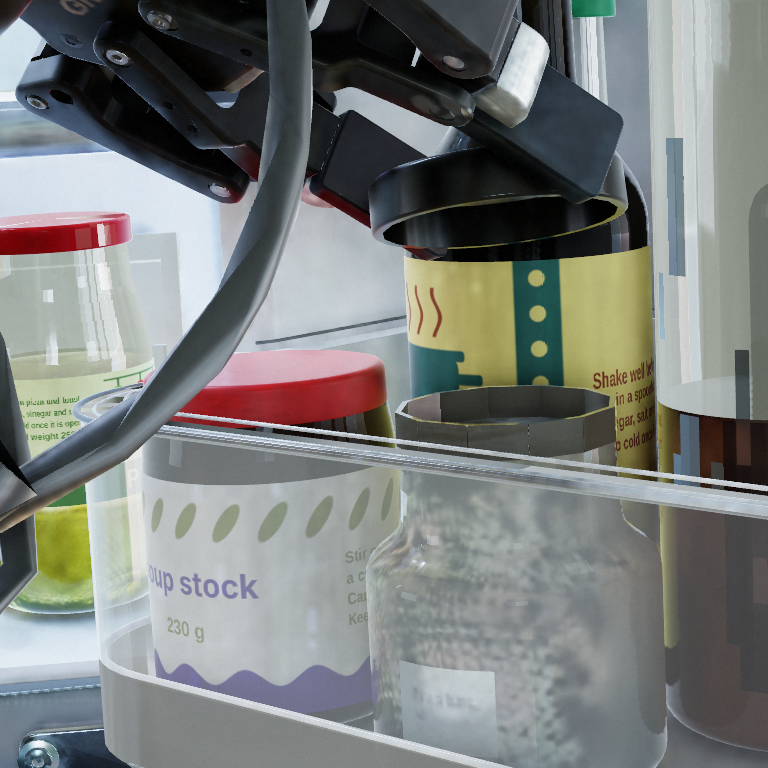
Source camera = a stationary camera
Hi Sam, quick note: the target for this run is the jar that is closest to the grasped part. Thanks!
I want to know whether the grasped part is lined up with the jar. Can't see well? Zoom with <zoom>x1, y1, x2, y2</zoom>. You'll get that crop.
<zoom>358, 60, 768, 470</zoom>
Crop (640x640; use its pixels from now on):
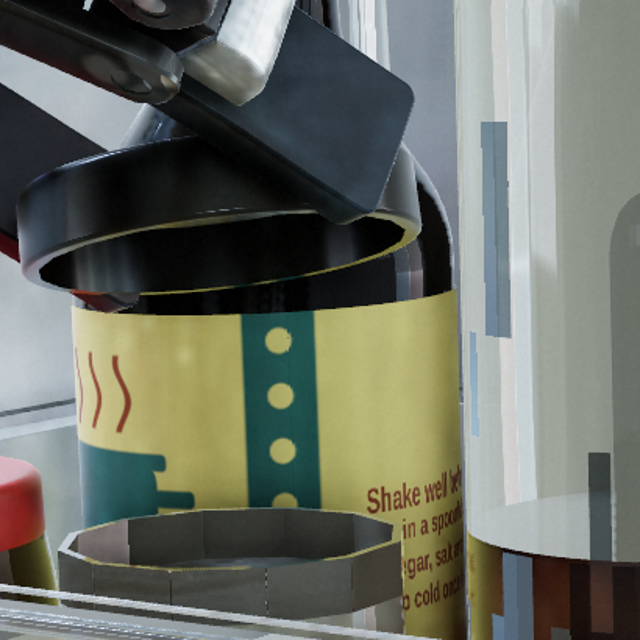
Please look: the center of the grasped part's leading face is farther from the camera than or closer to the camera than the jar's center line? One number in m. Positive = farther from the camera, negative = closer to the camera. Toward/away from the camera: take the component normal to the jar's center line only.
-0.0037
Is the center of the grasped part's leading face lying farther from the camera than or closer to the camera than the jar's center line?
closer
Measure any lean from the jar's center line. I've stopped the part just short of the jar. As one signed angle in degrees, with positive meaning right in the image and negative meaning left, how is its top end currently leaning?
-4°
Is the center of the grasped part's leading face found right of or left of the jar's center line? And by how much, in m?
0.0001 m left
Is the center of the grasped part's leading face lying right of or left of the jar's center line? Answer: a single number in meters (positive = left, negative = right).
0.0001
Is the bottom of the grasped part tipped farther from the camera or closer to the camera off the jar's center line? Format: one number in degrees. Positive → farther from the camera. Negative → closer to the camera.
-16
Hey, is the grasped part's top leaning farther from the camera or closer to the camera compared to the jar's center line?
farther
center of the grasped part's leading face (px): [221, 255]
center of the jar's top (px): [231, 535]
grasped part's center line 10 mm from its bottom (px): [213, 188]
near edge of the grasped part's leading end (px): [215, 215]
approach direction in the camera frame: [0.05, 0.98, 0.17]
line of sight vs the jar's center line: 79 deg
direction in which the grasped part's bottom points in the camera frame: [0.10, 0.99, -0.11]
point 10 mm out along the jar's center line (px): [229, 469]
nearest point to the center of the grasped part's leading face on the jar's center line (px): [221, 252]
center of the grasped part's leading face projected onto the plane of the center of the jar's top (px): [231, 540]
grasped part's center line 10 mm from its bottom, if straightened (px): [218, 186]
